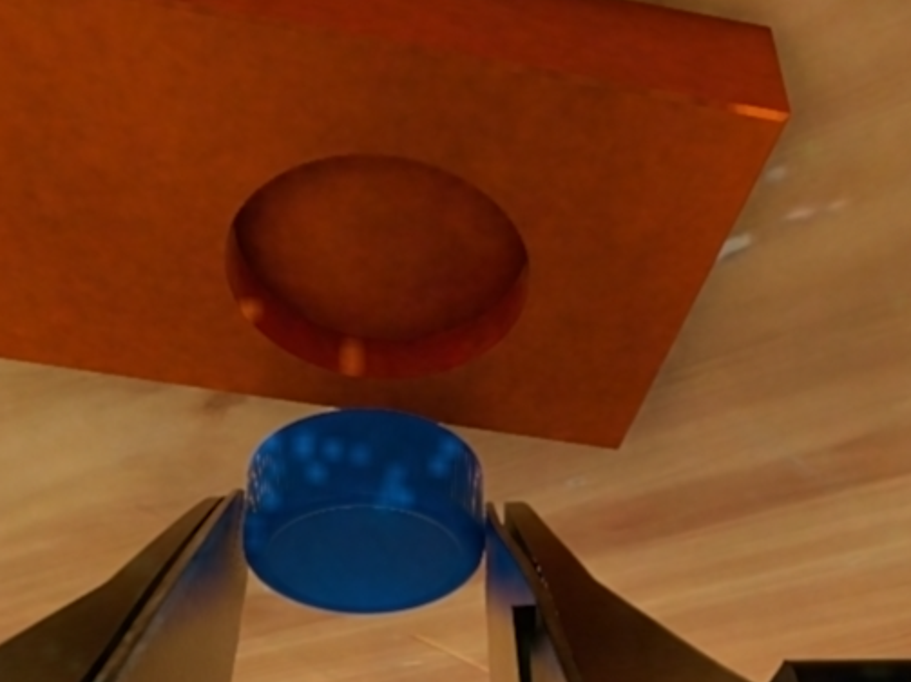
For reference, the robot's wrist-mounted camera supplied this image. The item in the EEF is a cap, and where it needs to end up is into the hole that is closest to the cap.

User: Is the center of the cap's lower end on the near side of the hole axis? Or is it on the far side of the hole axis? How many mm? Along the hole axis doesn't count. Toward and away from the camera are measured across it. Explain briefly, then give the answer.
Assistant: Leading end at [365, 481], hole at [377, 278]
Gap along the axis ≈ 12.5 mm
Pushed straight in, it lands at [373, 407]
Its miss has a component of 127.7 px to the far side
Scale that way ≈ 5.33 px/mm
Offset = 127.7 / 5.33 = 24.0 mm
=> 24.0 mm to the far side

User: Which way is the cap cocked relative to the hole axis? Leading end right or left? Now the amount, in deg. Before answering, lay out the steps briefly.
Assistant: Leading end at [365, 481]
10 mm back along its center line: [364, 547]
If it were straight, that would be at [358, 547]
The difference has a component of 5.6 px right
At about 8.1 px/mm, that's 5.6 / 8.1 = 0.7 mm
Its back end leans asin(0.7 / 10) = 4° that way, so its leading end points left
=> 4 degrees left
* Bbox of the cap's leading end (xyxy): [246, 407, 482, 544]
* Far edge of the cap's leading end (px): [358, 544]
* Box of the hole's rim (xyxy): [224, 154, 530, 379]
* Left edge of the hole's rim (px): [224, 261]
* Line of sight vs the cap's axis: 55 degrees
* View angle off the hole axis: 44 degrees
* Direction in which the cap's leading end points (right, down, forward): [-0.02, -0.80, 0.60]
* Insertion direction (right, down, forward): [0.05, -0.80, 0.60]
